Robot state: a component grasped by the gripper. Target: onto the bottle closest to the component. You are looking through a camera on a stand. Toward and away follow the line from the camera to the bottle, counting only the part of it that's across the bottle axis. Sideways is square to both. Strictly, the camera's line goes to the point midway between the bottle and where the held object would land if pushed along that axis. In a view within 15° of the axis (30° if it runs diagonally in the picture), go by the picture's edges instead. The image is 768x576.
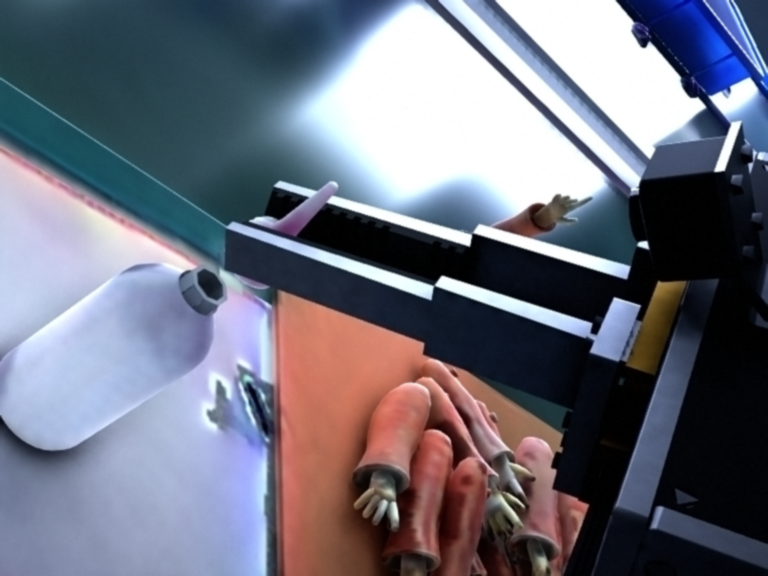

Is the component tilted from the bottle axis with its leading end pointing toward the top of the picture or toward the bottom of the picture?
Down

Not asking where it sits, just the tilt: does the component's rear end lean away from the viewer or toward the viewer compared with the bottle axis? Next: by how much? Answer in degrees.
2° toward

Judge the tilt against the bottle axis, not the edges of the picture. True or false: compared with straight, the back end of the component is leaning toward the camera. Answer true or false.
true

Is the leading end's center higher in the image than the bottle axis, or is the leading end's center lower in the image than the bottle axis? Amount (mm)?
1.4 mm lower

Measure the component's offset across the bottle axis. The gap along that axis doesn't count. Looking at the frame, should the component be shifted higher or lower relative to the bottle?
Higher
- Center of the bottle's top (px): [210, 284]
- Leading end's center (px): [249, 264]
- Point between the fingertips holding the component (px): [256, 225]
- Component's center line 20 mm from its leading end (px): [296, 220]
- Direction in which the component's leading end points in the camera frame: [-0.67, 0.55, 0.50]
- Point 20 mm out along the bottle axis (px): [262, 248]
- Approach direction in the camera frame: [-0.75, 0.47, 0.47]

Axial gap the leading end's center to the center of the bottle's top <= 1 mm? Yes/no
No
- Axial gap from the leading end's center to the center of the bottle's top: 13.2 mm
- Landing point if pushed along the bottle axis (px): [215, 287]
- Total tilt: 7°
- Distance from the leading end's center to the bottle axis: 1.8 mm
